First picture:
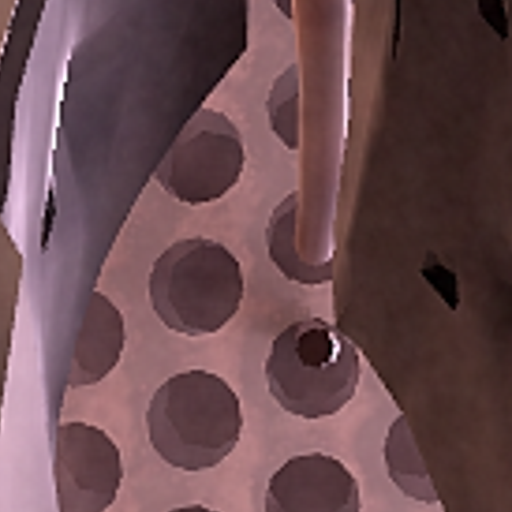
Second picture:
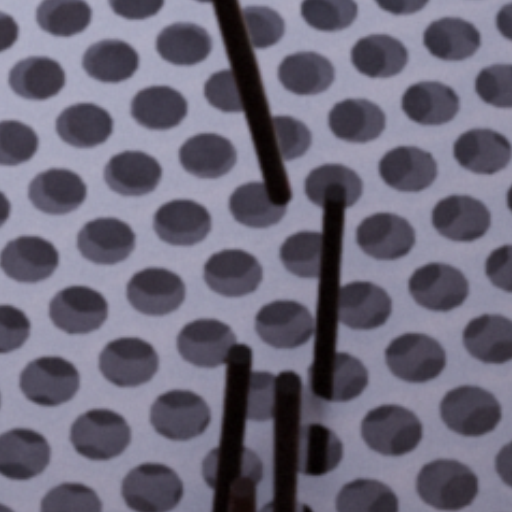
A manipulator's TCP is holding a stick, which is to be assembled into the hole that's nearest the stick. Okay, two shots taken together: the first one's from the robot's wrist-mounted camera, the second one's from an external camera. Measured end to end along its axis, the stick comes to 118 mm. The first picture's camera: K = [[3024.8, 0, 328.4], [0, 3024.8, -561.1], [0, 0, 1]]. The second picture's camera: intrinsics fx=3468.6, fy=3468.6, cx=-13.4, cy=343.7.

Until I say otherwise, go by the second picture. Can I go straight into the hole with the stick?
No. Tilt the stick's rear end 11° to the right and 5° further from the camera, pivoting on its lower end. Then guide it straight in.
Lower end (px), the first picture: (315, 246)
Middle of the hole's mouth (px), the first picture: (313, 235)
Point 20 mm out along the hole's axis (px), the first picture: (314, 230)
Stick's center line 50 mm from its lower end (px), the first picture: (299, 36)
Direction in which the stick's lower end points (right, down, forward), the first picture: [0.01, 0.47, 0.88]
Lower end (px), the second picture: (280, 196)
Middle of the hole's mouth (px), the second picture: (258, 395)
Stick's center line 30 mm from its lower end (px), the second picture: (237, 60)
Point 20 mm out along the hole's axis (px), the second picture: (263, 309)
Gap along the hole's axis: 43.6 mm
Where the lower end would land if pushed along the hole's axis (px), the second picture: (270, 393)
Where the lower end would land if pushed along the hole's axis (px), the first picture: (312, 254)

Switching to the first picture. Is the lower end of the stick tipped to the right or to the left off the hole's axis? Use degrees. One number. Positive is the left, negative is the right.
-1

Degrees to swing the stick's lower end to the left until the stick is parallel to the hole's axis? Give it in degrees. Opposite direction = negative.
1

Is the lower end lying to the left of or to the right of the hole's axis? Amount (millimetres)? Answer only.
0.0 mm
